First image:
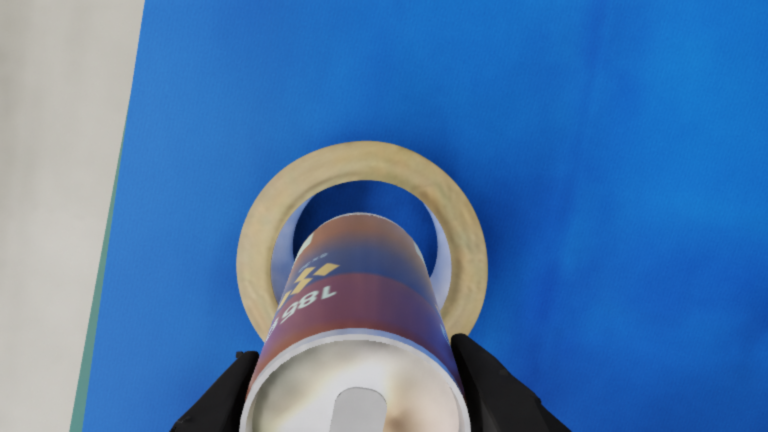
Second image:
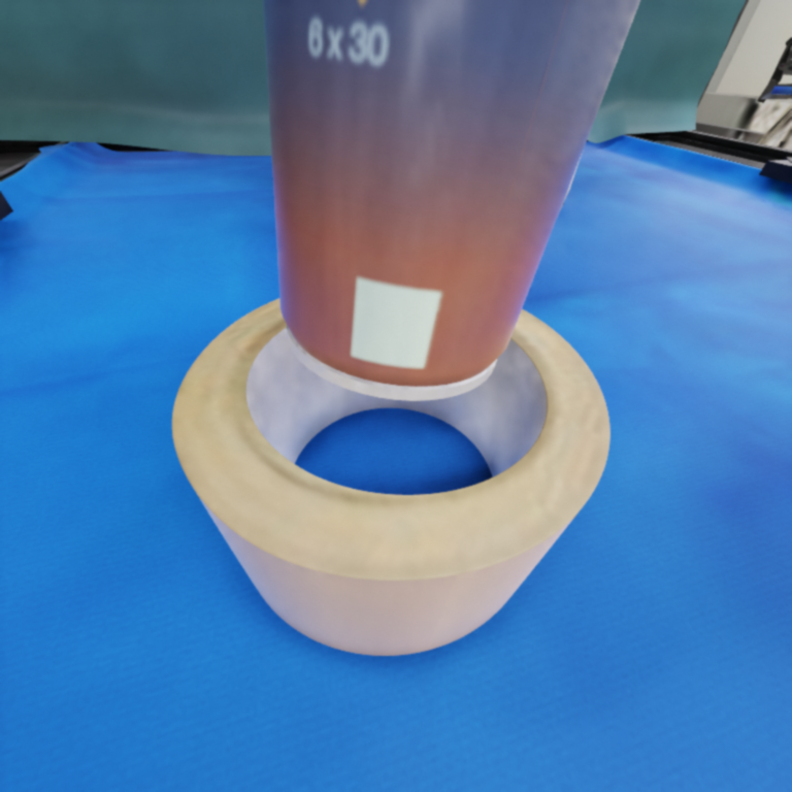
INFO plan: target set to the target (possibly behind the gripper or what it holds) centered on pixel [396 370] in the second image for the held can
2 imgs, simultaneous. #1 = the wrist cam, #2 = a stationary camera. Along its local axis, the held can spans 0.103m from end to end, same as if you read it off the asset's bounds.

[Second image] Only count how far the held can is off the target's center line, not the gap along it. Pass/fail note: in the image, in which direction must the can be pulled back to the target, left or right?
Right
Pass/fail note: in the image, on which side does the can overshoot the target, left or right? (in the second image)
Left
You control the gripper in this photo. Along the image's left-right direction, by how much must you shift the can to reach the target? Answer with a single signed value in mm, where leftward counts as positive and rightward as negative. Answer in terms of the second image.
-1 mm
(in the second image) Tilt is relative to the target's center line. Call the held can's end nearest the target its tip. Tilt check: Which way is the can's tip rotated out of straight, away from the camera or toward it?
The tip is rotated 5.5° toward the camera.
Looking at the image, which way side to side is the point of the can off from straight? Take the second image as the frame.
Left
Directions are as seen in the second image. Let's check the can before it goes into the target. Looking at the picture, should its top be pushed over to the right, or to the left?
Left
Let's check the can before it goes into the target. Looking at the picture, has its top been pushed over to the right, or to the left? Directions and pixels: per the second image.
Right
